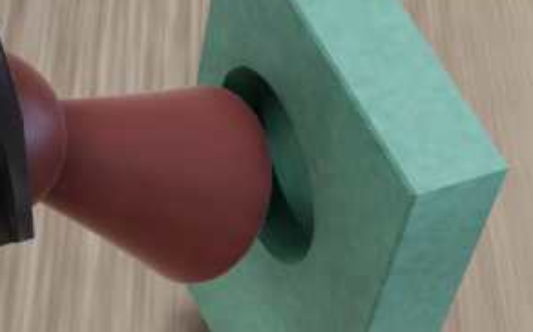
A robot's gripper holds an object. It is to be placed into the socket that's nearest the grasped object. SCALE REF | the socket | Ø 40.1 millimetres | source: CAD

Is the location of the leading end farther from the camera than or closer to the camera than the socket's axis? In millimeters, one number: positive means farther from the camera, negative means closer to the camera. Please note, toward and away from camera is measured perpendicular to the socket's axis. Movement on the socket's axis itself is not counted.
+2.4
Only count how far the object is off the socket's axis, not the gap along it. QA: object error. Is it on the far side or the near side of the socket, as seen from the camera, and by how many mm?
Far side, 2.4 mm
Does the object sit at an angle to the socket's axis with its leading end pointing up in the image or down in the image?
Down
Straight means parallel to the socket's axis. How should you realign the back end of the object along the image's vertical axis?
Tilt it down
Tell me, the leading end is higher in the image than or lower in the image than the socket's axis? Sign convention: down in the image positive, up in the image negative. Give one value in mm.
+0.6
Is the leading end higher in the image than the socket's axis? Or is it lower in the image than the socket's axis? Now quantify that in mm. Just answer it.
0.6 mm lower
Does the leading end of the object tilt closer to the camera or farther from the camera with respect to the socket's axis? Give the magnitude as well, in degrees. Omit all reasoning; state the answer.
26.4° farther
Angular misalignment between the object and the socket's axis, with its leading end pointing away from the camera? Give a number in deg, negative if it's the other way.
+26.4
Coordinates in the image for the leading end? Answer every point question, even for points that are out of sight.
(204, 186)
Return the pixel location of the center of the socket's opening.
(264, 166)
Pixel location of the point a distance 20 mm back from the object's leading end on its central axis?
(125, 172)
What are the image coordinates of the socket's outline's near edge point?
(304, 155)
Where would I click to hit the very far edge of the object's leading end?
(136, 190)
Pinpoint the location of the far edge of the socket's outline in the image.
(229, 176)
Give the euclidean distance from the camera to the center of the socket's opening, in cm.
34.5 cm
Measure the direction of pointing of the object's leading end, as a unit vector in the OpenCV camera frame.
[0.57, 0.06, 0.82]
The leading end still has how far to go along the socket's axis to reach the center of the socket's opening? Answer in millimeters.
12.2 mm
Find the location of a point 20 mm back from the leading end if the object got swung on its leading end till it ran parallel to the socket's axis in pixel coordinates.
(107, 213)
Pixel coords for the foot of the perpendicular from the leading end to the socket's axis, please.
(207, 182)
